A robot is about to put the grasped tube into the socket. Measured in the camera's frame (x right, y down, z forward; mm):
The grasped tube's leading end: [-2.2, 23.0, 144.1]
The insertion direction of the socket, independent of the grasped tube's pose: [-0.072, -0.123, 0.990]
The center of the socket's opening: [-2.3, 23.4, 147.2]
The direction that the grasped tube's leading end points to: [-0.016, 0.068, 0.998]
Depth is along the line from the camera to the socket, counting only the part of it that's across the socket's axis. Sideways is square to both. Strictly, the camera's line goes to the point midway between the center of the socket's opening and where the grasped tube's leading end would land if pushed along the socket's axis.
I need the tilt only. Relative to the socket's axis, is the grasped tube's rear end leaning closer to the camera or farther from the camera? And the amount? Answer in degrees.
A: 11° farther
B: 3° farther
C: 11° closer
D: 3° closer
C

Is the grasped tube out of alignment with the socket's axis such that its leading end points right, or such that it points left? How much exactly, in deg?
right, 1°

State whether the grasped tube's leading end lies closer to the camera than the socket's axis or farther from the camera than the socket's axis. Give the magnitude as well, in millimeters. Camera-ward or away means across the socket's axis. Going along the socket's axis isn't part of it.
closer, 1 mm
